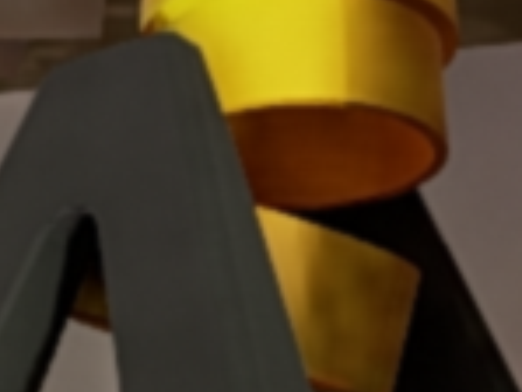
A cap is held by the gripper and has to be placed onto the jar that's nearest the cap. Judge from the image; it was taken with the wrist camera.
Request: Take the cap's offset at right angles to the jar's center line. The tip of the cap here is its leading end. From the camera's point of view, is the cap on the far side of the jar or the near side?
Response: The far side
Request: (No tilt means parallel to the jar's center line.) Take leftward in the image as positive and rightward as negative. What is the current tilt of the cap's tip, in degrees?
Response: -15°
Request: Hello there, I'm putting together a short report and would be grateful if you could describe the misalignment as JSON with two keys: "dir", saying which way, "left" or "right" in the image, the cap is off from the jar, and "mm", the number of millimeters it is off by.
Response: {"dir": "left", "mm": 3.9}
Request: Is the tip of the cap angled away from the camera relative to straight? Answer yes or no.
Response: no
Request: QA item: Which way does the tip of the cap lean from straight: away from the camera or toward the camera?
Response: The tip leans 12° toward the camera.
